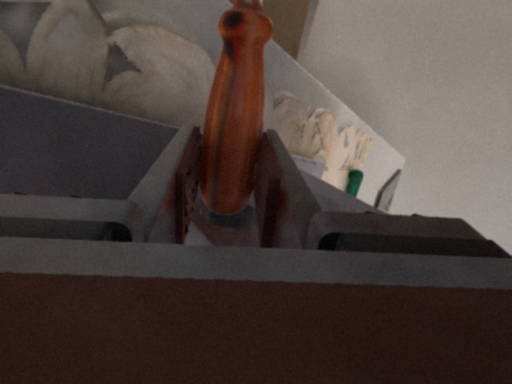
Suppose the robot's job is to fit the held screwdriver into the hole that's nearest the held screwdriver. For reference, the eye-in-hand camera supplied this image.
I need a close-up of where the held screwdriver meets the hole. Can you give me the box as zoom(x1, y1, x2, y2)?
zoom(50, 10, 360, 320)
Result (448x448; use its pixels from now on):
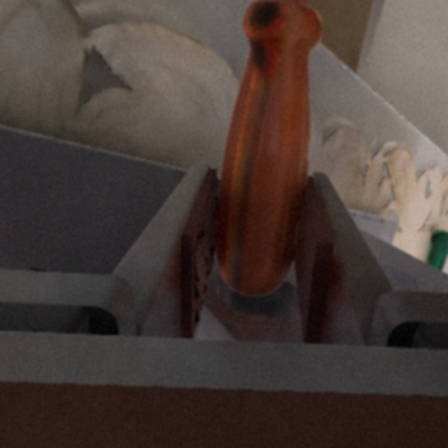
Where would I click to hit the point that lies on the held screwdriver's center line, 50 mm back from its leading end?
[276, 82]
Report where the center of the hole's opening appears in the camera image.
[262, 294]
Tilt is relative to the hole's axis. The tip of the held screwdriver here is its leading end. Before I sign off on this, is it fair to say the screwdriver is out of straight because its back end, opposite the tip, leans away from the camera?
No
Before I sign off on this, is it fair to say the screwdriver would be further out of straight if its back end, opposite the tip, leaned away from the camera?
No
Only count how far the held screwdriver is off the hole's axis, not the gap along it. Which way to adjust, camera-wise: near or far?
Far.
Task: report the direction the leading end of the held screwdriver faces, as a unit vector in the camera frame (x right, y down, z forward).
[-0.15, 0.91, 0.39]
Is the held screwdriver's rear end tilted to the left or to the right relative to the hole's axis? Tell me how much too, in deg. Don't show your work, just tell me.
left, 1°
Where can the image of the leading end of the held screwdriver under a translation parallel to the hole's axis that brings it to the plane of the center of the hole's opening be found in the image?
[250, 295]
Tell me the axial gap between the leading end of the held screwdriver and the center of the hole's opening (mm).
2 mm
